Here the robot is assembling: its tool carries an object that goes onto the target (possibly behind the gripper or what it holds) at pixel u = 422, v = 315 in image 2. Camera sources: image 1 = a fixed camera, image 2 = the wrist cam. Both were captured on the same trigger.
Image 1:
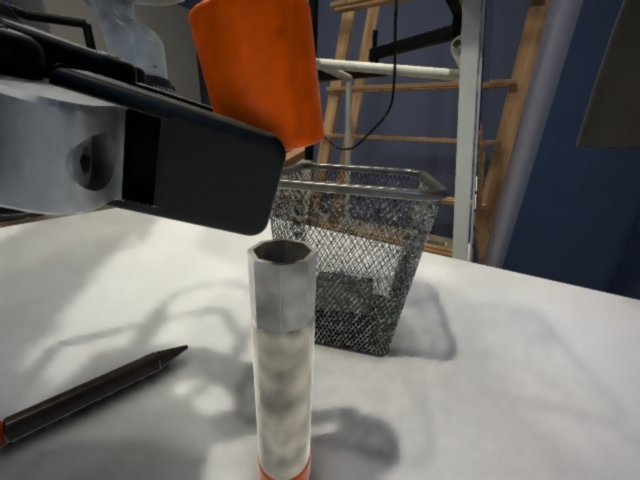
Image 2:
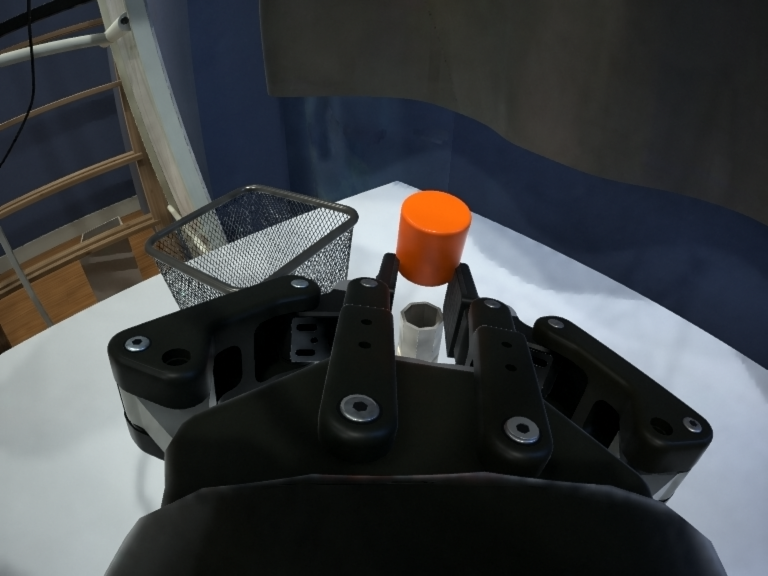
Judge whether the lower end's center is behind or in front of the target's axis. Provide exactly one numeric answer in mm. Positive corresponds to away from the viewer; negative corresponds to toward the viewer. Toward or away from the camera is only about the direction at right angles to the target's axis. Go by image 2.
-1.6

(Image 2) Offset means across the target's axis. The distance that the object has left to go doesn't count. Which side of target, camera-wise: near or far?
Near.

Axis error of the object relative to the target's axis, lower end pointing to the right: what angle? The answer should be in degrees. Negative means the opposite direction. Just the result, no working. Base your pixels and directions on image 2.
-4

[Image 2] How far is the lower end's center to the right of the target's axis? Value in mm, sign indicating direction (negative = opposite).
-0.5

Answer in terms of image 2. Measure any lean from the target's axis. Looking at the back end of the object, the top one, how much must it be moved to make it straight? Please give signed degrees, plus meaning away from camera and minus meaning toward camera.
+11°

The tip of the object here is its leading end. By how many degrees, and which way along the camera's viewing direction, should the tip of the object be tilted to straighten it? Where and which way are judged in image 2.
11° toward the camera
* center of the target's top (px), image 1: (282, 250)
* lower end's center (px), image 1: (275, 146)
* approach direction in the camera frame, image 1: [-0.04, 0.94, 0.35]
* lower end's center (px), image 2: (426, 264)
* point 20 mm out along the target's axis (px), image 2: (426, 277)
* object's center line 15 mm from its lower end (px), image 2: (432, 235)
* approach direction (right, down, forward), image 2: [-0.02, 0.79, 0.61]
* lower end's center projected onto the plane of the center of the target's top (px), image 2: (421, 317)
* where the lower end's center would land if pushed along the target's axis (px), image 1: (276, 249)

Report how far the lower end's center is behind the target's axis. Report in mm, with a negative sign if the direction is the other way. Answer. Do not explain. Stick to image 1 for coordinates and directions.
0.5

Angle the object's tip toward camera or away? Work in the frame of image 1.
toward
